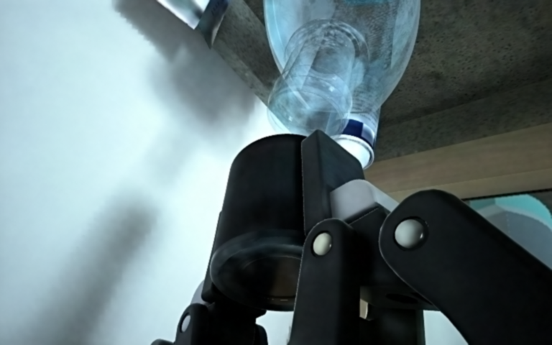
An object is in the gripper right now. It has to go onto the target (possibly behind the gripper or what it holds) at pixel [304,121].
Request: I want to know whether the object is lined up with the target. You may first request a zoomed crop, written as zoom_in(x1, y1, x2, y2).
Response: zoom_in(140, 60, 420, 340)
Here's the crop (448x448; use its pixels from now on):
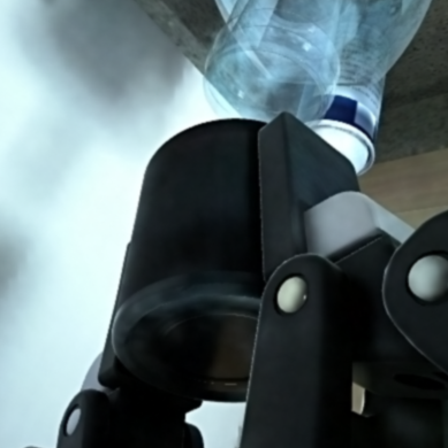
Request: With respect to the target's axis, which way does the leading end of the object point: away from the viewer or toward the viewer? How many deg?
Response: 15° away
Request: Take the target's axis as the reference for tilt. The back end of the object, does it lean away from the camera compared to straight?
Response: No
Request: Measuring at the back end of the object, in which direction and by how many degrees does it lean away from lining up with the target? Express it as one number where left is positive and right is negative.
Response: -11°
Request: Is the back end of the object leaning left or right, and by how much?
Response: Right, 11°
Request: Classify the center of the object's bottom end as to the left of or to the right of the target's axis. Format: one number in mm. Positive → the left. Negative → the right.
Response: 0
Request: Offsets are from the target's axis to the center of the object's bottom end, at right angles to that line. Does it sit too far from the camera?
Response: Yes.
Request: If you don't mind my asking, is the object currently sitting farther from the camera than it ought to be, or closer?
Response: farther
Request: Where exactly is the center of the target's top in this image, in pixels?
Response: x=263, y=98
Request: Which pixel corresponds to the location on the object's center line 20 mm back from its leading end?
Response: x=229, y=255
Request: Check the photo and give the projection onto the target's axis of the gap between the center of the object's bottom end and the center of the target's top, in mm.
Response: 30
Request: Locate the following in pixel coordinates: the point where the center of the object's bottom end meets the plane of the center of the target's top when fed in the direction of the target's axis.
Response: x=263, y=101
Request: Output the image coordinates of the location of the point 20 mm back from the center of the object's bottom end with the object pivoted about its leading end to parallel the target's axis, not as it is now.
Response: x=207, y=263
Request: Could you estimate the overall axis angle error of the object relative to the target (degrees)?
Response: 19
